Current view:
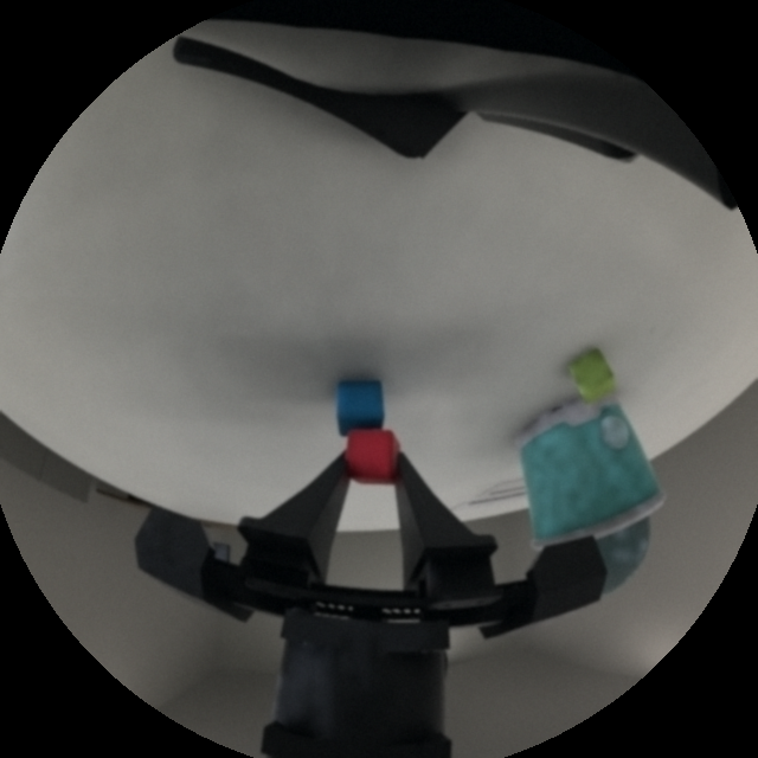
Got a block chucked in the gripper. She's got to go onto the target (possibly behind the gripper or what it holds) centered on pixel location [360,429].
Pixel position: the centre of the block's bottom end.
(375, 436)
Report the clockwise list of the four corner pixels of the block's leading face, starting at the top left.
(347, 428), (392, 427), (401, 442), (362, 443)
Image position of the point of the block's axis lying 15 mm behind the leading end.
(373, 462)
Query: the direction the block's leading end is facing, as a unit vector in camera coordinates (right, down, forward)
[0.07, -0.86, 0.50]
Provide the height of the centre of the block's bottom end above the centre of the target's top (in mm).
4.8
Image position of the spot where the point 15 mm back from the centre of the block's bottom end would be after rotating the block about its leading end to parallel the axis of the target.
(377, 461)
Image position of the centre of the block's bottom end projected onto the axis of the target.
(361, 436)
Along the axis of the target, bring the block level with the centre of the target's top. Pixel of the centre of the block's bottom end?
(375, 428)
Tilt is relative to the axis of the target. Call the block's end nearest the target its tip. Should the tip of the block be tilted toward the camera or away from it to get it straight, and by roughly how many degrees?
Away from the camera, 5.2°
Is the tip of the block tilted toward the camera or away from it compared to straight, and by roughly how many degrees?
Toward the camera, 5.2°
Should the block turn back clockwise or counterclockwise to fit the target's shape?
clockwise
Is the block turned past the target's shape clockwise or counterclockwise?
counterclockwise
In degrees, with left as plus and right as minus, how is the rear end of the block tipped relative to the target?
+7.3°
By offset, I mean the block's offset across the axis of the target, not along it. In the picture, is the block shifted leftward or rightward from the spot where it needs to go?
It's shifted rightward.
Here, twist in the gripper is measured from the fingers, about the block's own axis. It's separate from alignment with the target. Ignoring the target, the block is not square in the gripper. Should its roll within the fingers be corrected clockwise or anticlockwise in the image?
Clockwise
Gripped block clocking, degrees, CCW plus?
+15.3°
